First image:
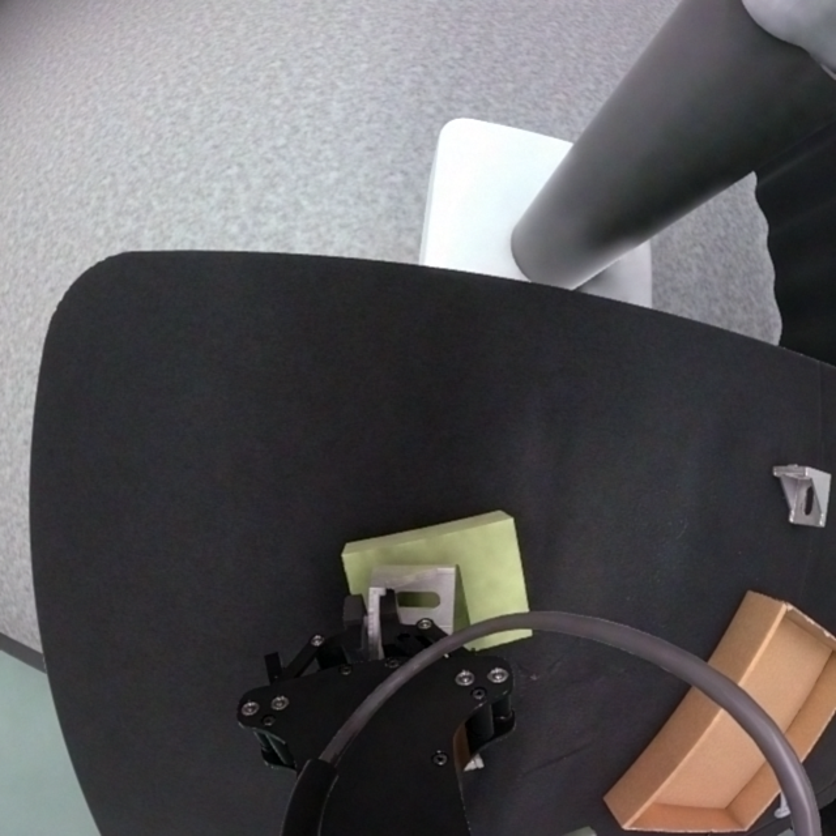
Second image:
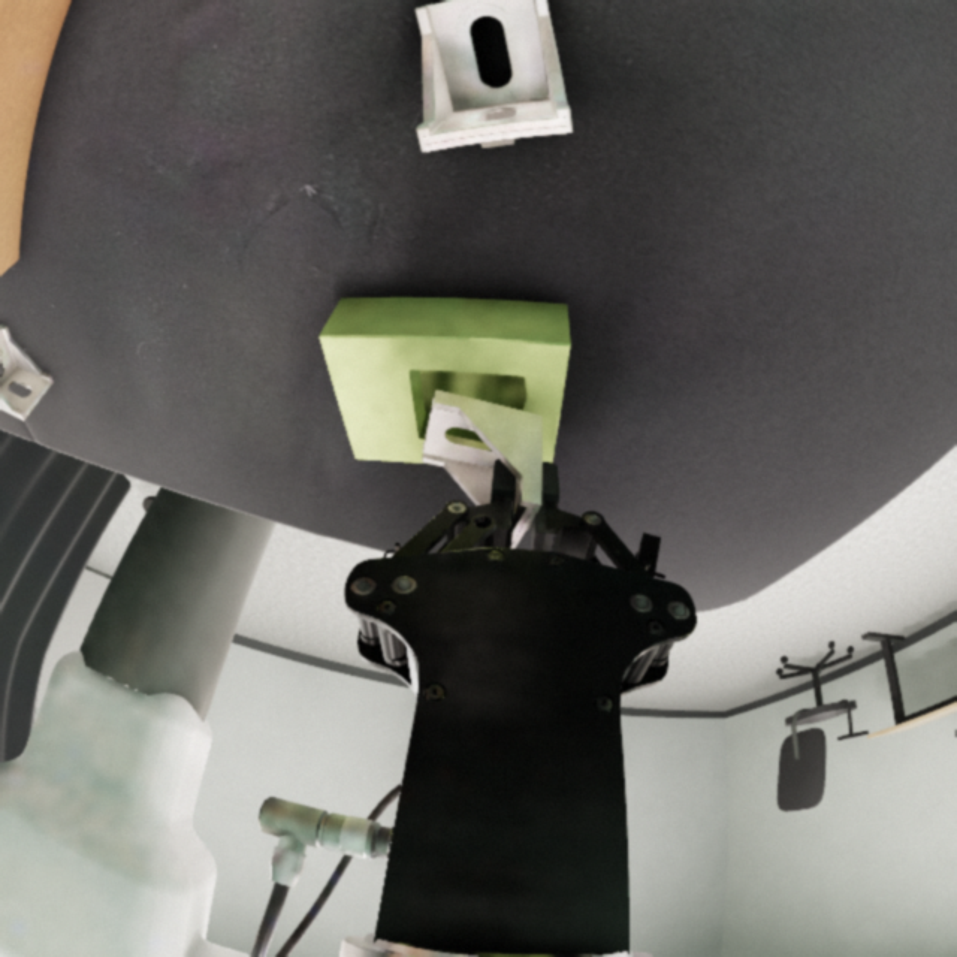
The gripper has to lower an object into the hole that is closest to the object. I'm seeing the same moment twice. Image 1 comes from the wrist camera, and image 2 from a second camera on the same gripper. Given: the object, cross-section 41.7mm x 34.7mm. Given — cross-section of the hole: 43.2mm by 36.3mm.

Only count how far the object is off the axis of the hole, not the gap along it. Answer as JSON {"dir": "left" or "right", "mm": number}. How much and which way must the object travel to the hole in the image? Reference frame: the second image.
{"dir": "left", "mm": 5}

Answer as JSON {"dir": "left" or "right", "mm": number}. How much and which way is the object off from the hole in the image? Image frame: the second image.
{"dir": "right", "mm": 5}

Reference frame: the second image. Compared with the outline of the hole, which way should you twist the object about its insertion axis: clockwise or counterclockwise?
Twist it counterclockwise.

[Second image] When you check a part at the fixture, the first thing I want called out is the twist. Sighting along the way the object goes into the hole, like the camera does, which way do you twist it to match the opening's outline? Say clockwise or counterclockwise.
counterclockwise

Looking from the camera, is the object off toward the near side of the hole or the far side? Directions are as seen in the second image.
Far side

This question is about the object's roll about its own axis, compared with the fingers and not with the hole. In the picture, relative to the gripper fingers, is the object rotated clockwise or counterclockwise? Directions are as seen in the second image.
It's rotated clockwise.

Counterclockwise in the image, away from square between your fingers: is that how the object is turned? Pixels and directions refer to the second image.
No

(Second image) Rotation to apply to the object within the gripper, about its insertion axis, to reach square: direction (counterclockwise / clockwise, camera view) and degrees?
counterclockwise, 12°
